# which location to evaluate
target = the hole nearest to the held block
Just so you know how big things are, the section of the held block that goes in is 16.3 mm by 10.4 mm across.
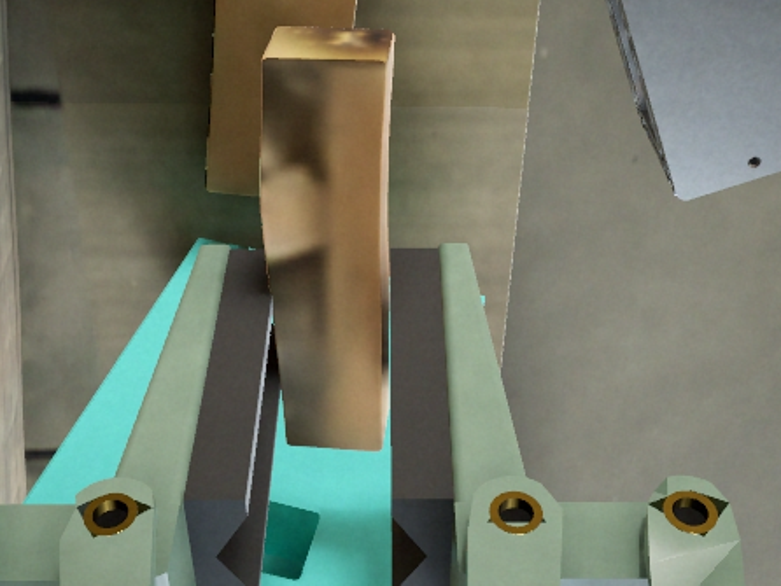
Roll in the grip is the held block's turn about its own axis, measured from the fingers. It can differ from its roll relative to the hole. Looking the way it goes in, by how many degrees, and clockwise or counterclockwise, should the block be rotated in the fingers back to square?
It should be rotated 8° counterclockwise back to square.
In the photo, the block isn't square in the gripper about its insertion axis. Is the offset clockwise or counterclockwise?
Clockwise
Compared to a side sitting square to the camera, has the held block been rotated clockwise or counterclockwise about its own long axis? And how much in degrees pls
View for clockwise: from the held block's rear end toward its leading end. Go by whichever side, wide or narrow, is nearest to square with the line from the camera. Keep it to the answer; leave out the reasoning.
12 degrees clockwise
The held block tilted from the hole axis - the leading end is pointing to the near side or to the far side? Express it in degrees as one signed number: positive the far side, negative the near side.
3
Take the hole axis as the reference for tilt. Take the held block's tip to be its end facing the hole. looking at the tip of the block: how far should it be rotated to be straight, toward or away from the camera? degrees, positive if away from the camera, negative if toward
-3°
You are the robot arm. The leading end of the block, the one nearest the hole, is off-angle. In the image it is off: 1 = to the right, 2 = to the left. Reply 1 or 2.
1
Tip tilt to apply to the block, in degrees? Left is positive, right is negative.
+6°
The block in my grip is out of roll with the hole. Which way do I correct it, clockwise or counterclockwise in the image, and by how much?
Clockwise, by 4°.
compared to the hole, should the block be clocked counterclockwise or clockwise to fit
clockwise
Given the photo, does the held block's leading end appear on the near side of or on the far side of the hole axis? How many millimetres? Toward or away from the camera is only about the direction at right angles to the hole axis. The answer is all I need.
0.3 mm to the far side
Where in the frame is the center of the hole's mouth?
[251, 531]
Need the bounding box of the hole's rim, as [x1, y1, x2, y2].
[174, 485, 323, 582]
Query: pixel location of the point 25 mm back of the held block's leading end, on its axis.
[333, 313]
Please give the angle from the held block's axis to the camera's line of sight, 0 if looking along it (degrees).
44
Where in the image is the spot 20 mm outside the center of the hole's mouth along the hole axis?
[255, 447]
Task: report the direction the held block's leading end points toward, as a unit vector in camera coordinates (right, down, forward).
[0.01, 0.84, 0.54]
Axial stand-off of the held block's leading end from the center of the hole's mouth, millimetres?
25.0 mm
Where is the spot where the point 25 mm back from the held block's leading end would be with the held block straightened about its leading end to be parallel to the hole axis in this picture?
[350, 308]
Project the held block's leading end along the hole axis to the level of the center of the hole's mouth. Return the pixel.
[327, 534]
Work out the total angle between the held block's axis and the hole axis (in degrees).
7
